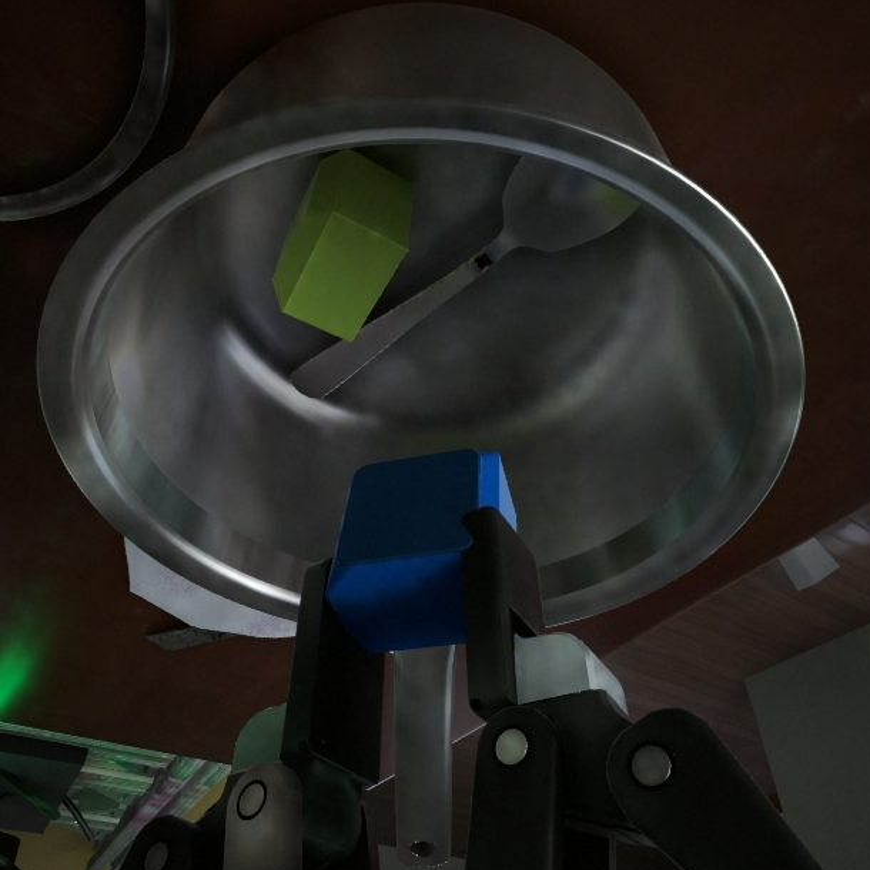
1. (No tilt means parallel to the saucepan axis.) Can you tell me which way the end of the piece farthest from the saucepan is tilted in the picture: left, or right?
Left
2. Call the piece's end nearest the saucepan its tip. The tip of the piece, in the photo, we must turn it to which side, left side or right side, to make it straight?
left
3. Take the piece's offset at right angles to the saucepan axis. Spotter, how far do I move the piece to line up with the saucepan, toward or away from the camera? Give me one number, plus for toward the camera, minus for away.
+2.2 mm
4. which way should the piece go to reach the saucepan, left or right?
left
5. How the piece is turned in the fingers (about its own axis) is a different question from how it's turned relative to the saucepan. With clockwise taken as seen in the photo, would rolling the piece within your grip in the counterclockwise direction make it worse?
No
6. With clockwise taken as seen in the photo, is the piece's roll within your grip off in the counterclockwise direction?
No
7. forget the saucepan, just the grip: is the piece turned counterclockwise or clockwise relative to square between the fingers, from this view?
clockwise
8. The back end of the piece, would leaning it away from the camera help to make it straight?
Yes
